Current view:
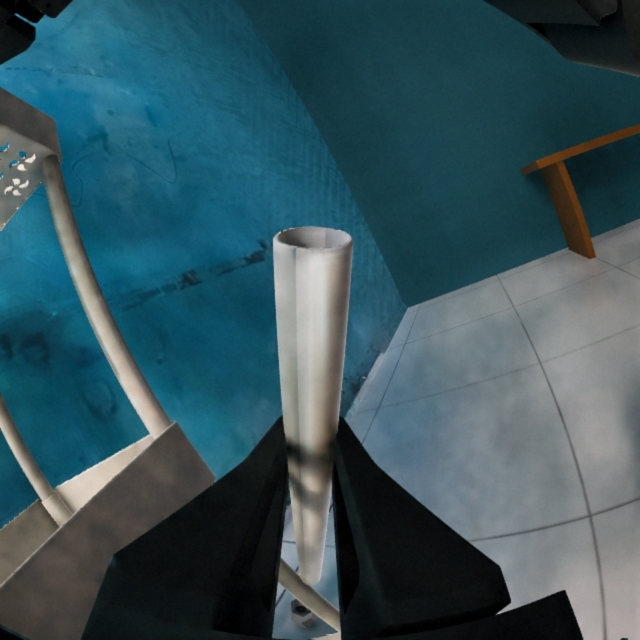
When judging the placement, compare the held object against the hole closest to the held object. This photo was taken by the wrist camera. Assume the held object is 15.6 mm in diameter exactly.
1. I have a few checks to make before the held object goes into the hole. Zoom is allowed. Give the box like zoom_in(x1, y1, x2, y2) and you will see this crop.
zoom_in(240, 530, 350, 640)
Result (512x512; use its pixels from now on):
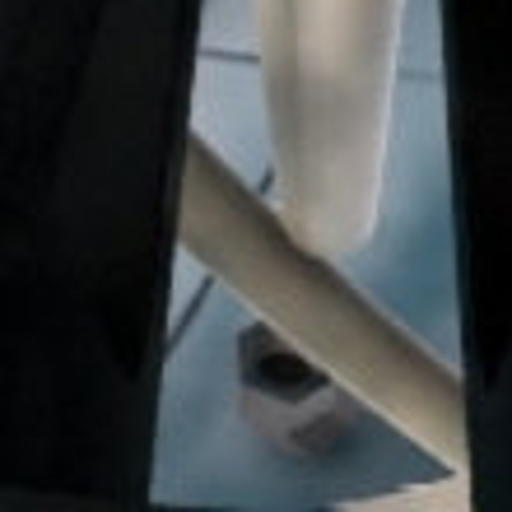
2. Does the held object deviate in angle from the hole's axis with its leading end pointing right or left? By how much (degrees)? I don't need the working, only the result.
4 degrees right
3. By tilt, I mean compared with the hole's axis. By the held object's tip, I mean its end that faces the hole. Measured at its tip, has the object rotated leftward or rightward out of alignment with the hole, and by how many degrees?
Rightward, 4°
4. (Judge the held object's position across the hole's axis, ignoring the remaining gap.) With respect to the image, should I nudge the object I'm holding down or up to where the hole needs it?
up
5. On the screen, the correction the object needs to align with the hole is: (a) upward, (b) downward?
(a) upward
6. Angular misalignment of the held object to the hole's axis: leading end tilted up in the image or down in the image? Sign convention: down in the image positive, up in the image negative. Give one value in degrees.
-6
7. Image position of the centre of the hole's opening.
(288, 355)
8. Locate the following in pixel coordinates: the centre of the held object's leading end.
(327, 215)
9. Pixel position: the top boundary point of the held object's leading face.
(328, 173)
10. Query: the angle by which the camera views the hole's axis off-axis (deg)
14
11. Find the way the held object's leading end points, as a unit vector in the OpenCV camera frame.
[-0.02, 0.85, 0.53]
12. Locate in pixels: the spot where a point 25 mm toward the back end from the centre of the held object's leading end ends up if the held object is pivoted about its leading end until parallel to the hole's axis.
(338, 166)
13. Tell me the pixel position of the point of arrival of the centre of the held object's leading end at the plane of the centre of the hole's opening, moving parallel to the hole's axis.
(286, 387)
